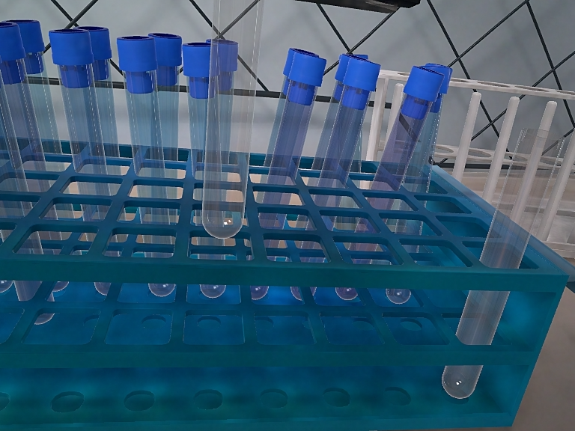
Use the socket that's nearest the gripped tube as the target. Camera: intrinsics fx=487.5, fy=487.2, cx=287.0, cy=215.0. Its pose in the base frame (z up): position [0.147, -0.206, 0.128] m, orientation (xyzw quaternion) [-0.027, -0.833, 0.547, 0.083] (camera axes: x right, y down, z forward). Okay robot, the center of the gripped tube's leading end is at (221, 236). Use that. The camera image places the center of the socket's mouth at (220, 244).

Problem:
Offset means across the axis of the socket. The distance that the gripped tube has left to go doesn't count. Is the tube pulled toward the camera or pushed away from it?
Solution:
pulled
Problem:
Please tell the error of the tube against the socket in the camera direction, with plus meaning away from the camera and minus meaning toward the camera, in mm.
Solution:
-2.9 mm
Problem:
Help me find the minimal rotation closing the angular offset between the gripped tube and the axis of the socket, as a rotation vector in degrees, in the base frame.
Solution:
[3, 0, 0]
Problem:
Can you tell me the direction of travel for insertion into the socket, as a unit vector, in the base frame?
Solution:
[0.00, 0.00, -1.00]
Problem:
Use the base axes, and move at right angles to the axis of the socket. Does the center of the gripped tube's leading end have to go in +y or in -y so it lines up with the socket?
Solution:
-y
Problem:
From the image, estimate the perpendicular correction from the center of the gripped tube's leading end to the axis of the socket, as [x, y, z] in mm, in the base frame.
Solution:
[0.0, -2.9, 0.0]
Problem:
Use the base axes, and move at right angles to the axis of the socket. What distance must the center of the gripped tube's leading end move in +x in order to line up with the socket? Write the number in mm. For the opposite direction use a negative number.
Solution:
0.0
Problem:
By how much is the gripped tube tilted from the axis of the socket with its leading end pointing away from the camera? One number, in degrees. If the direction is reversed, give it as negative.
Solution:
3.2
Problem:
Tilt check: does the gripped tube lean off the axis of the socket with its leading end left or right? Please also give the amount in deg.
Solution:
0.6° left
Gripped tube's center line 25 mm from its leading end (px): (227, 154)
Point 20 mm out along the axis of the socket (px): (224, 180)
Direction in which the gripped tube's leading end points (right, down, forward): [-0.12, 0.89, 0.44]
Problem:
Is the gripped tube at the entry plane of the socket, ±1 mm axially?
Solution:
No
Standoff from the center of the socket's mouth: 4.1 mm
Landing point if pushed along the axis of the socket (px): (220, 248)
